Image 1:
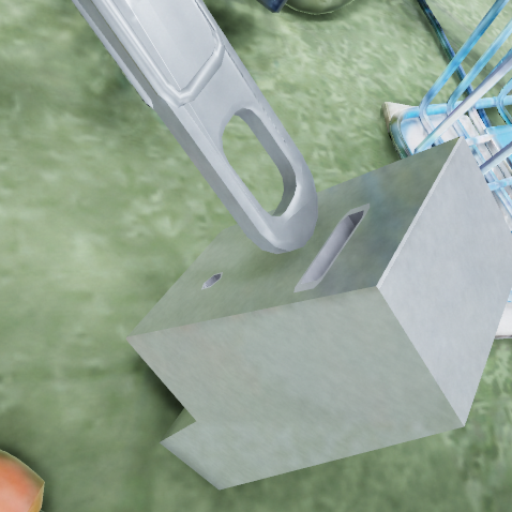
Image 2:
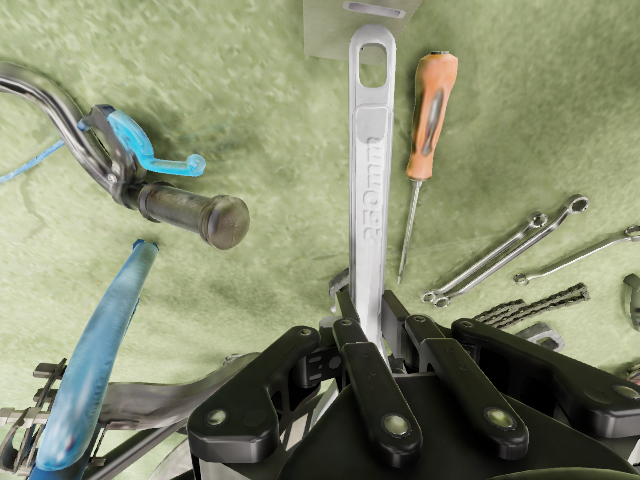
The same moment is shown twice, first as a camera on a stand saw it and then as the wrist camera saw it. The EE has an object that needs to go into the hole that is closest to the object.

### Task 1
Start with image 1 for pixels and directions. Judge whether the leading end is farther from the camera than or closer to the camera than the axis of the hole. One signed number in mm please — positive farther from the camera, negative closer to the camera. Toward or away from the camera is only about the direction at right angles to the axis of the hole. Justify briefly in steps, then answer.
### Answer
Image 1: leading end at (305, 237), hole at (333, 245)
Image 2: leading end at (372, 24), hole at (374, 10)
Let g be the gap along the axis, d the offset away from image 1's camera, and s the offset to the right in image 1
s ≈ -4.1 mm
In image 1 it looks 4.7 mm out along the axis: 0.93 g + 0.37 d + 0.01 s = 4.7
In image 2 it looks 0.2 mm across the axis (right is positive): -0.85 d - 0.52 s = 0.2
Solving: g = 4.2 mm, d = 2.3 mm
Final answer: 2.3
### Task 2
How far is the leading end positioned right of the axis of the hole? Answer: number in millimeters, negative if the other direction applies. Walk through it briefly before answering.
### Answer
Leading end at (305, 237), hole at (333, 245)
Gap along the axis ≈ 4.2 mm
Pushed straight in, it lands at (315, 252)
Its miss has a component of 19.3 px left
Scale that way ≈ 4.71 px/mm
Offset = 19.3 / 4.71 = 4.1 mm
Final answer: -4.1
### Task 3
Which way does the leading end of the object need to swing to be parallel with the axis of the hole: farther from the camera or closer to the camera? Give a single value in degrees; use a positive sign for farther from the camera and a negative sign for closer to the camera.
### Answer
-8
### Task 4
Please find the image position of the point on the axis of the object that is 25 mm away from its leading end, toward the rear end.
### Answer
(242, 144)
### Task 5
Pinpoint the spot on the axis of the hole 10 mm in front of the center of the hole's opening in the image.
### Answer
(310, 207)
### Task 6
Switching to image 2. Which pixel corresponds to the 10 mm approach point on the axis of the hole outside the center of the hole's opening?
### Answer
(371, 32)
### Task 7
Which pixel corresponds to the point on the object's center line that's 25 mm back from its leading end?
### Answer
(371, 77)
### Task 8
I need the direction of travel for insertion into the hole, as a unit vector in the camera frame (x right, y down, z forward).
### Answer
[0.12, -0.97, -0.21]
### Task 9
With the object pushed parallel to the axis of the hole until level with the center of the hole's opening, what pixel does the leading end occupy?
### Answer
(373, 15)
